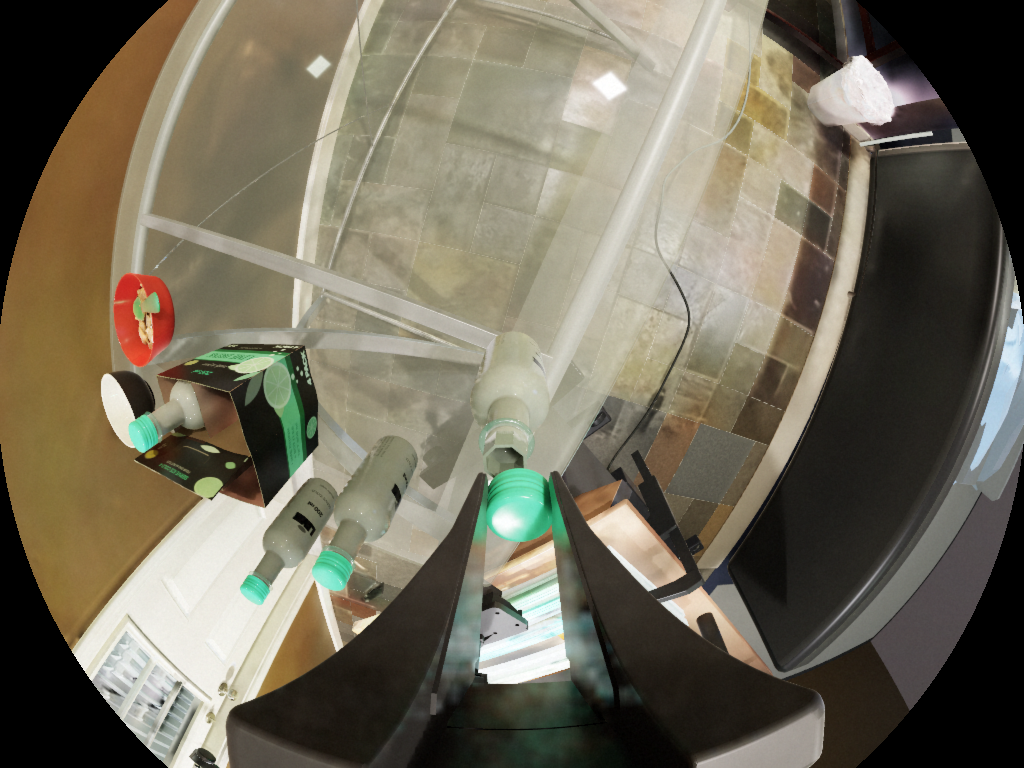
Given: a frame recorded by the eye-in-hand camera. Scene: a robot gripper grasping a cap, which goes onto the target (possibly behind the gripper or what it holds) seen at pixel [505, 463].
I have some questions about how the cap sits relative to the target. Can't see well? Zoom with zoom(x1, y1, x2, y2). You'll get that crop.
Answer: zoom(460, 380, 610, 530)
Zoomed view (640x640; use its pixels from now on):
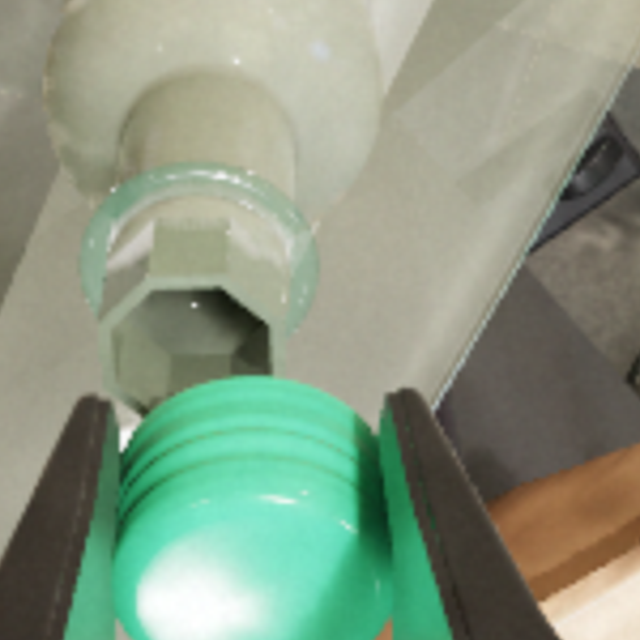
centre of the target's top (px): (192, 355)
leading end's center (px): (252, 484)
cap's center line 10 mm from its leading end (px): (253, 553)
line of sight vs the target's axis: 33 degrees
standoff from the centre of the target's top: 15.2 mm
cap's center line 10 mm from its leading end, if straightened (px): (251, 552)
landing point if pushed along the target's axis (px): (253, 393)
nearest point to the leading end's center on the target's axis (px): (185, 444)
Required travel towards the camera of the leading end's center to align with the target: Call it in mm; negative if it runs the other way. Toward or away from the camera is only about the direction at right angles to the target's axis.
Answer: 4.4
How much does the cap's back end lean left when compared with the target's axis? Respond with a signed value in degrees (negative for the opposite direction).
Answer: -1
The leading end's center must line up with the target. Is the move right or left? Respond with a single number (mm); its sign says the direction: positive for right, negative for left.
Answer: -6.5
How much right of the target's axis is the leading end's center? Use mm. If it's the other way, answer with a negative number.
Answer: 6.5
